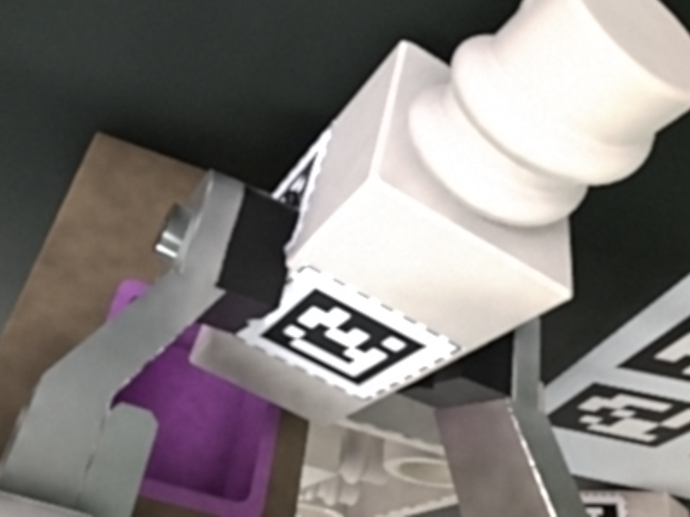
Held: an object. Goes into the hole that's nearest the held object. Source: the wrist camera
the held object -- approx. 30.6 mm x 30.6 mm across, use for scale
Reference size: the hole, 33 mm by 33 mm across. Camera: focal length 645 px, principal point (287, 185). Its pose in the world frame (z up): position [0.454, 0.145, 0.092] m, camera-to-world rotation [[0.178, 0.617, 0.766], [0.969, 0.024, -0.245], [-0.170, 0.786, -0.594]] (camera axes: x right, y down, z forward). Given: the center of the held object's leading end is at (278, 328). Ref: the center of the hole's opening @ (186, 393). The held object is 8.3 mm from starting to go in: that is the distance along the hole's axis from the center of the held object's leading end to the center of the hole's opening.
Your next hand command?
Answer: Tilt the object's back end 7 deg left and 2 deg down in the image, pivoting on its leading end. Roll it 7 deg counterclockwise, as seen from its back end. Move the object 16 mm left and 12 mm down in the image. Then slide it straight in.
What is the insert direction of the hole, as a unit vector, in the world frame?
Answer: [0.86, -0.51, 0.00]
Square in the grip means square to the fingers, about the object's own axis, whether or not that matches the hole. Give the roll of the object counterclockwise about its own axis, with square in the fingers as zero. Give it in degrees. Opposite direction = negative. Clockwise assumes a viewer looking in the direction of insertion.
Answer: -7
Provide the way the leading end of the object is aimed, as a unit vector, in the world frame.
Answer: [0.80, -0.60, 0.06]
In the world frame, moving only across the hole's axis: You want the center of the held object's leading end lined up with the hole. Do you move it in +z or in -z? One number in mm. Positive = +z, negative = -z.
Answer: 15
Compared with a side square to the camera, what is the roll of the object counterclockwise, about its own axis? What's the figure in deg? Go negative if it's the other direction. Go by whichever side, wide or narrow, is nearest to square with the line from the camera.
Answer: 28
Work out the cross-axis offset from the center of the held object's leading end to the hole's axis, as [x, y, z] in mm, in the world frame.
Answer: [-6.9, -11.6, 15.0]
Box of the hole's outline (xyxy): [73, 293, 279, 505]
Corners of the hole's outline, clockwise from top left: (131, 293), (279, 339), (248, 505), (73, 459)
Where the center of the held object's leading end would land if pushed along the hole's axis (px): (265, 342)
